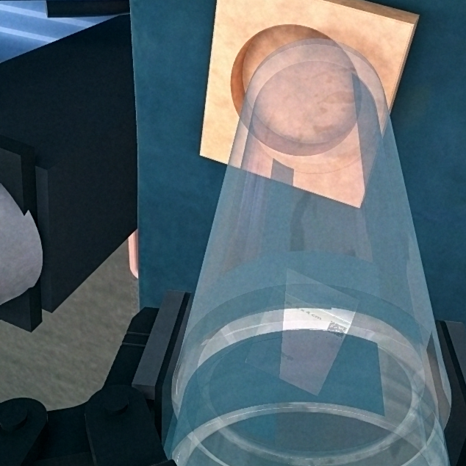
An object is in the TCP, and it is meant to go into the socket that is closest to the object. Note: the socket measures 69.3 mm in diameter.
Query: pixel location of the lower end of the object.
x=314, y=104
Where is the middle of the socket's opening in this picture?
x=293, y=93
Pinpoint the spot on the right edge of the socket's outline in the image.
x=361, y=101
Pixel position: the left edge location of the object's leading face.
x=246, y=104
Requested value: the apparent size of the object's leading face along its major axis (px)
137 px
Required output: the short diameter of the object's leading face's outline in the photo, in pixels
125 px
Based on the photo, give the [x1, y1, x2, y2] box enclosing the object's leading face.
[246, 37, 384, 163]
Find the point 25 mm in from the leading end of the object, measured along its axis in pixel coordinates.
x=314, y=128
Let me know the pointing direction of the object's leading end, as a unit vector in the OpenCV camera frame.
[0.05, -0.55, 0.83]
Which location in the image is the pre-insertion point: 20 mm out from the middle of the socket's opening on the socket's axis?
x=281, y=107
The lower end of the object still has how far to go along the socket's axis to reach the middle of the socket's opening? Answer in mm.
11.1 mm
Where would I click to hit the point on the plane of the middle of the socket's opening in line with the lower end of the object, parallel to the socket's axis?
x=320, y=96
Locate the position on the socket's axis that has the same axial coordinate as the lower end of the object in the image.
x=286, y=101
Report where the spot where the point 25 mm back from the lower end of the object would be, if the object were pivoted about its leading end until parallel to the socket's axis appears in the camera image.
x=299, y=123
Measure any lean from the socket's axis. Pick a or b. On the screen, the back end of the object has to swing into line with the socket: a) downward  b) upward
b
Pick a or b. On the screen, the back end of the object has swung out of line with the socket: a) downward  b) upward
a
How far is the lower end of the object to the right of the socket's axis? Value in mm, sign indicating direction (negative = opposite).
14.2
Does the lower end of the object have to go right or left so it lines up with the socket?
Left
